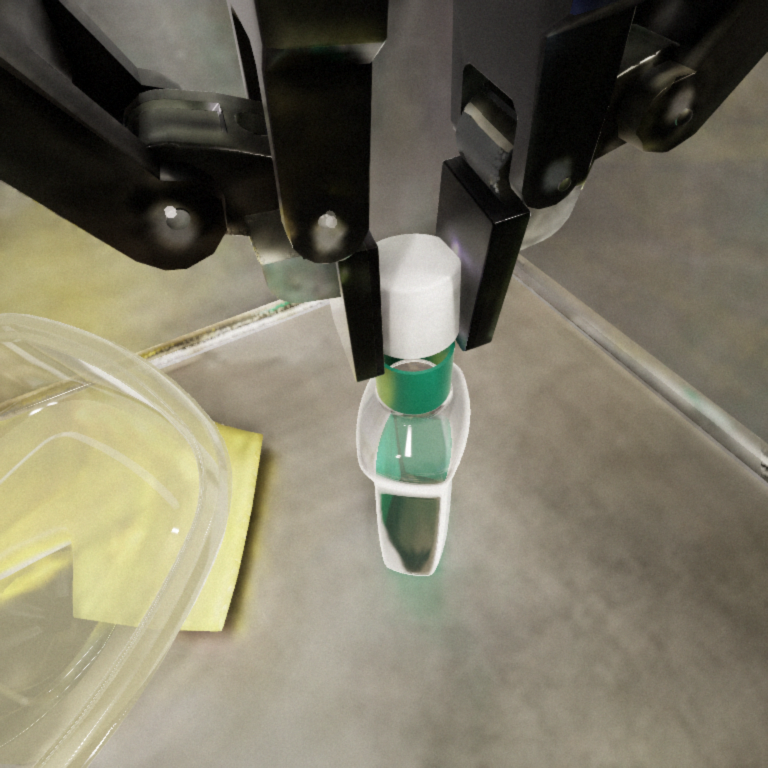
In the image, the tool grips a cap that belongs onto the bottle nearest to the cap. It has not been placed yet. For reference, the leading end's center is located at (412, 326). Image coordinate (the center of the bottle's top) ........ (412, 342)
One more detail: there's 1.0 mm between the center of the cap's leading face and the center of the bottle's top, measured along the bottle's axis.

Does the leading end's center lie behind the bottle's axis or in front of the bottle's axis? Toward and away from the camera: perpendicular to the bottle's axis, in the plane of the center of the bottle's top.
Behind

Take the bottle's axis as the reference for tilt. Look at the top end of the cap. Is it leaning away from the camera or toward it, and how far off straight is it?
Away from the camera, 4 degrees

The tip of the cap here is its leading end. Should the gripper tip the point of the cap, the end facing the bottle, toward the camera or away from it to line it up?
Away from it

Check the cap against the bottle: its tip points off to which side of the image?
Right

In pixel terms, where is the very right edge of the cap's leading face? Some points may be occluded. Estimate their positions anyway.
(459, 324)

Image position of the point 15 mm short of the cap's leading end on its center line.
(408, 274)

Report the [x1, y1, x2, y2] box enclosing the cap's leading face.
[366, 298, 459, 359]

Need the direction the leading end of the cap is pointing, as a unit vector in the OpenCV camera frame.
[0.11, 0.67, 0.73]

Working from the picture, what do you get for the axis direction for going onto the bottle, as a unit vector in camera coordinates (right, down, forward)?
[0.07, 0.62, 0.78]

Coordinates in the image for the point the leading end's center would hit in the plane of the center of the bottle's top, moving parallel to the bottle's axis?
(412, 329)
